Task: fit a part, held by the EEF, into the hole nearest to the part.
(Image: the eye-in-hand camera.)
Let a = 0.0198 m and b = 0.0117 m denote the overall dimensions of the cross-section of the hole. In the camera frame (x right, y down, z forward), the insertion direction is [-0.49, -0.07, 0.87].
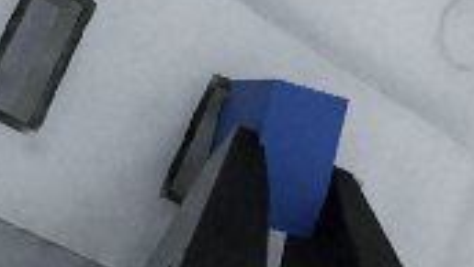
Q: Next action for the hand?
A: Swing the part's back end 11° away from the camera, pivoting on its leading end. Roll it 12° clockwise, as seen from its back end. Then slide it straight in.
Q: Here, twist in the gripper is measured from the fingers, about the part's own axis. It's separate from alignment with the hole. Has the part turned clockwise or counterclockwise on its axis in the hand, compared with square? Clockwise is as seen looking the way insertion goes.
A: Counterclockwise
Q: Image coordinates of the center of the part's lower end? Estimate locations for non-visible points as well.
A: (232, 151)
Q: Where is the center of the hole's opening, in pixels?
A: (220, 151)
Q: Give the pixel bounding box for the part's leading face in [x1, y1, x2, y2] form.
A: [200, 97, 261, 201]
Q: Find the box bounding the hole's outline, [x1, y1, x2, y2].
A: [171, 85, 263, 210]
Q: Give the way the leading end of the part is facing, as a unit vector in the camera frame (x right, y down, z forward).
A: [-0.32, -0.03, 0.95]
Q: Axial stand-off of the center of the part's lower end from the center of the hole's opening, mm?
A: 3.6 mm
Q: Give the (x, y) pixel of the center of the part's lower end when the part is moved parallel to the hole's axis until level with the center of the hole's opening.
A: (221, 149)
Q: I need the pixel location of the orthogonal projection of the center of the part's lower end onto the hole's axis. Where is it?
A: (231, 152)
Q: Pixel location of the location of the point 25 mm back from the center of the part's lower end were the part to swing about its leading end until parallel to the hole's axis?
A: (321, 164)
